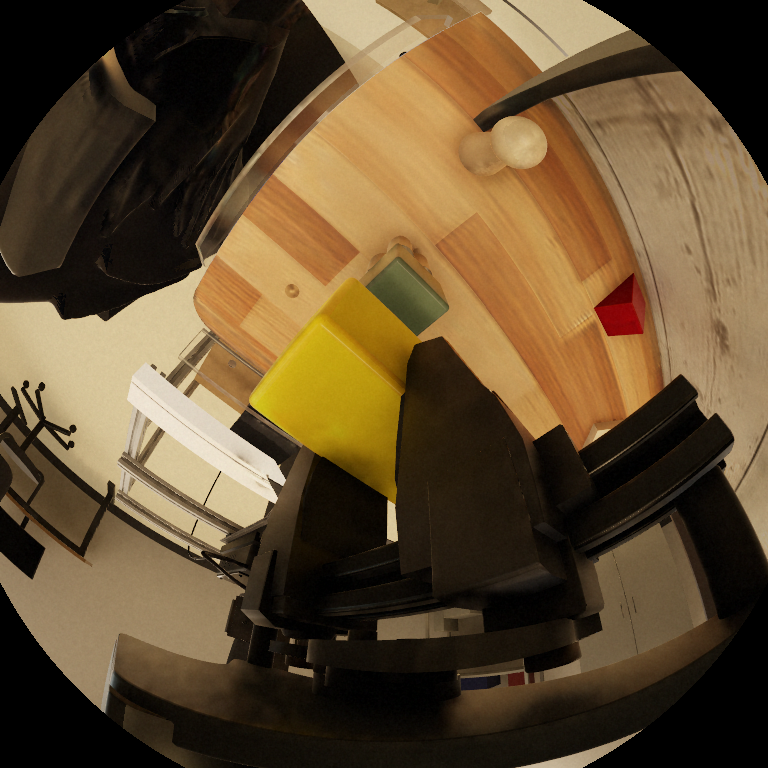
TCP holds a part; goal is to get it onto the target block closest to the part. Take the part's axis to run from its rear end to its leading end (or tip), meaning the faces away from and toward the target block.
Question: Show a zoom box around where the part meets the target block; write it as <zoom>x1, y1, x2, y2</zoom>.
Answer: <zoom>230, 260, 540, 570</zoom>
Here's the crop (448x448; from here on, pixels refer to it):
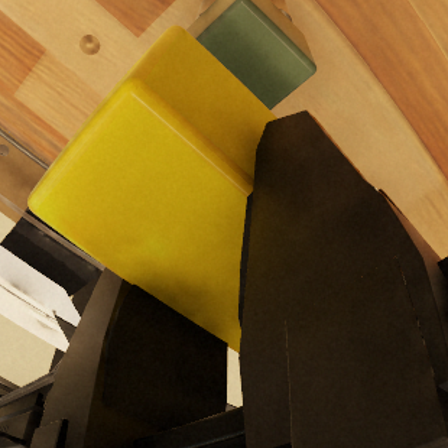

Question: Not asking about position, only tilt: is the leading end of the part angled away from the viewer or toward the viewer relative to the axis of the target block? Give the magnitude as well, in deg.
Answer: 3 degrees away

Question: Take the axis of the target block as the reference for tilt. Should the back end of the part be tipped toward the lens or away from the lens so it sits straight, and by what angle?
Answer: Away from the lens, 3°

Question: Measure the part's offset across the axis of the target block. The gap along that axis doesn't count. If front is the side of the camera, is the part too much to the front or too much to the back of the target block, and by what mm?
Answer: Too much to the back, 9 mm.

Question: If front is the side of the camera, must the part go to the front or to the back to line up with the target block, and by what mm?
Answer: To the front, 9 mm.

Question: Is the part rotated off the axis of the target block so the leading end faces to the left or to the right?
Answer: Right

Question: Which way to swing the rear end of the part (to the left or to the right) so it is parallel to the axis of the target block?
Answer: Right

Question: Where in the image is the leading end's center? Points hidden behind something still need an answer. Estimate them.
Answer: (240, 173)

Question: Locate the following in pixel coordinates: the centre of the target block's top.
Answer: (242, 70)

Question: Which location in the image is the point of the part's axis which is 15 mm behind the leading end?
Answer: (235, 221)

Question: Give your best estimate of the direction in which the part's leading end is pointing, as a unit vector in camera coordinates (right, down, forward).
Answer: [0.10, -0.56, 0.82]

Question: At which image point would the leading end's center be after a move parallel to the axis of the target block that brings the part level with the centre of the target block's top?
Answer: (241, 100)

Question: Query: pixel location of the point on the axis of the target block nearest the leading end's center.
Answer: (241, 137)
